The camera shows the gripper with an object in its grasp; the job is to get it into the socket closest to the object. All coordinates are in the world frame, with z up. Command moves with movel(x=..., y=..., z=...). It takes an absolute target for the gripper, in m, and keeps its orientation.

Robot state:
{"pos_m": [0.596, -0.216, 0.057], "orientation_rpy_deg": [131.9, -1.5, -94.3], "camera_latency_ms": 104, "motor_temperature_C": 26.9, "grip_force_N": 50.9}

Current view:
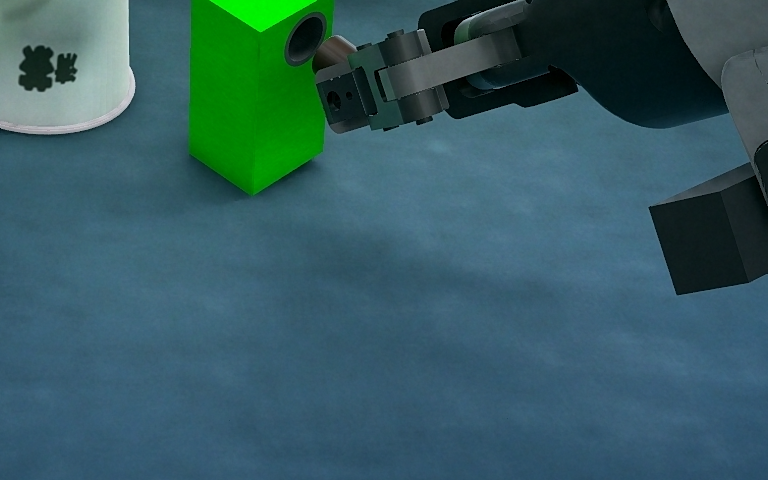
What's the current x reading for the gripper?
0.596 m
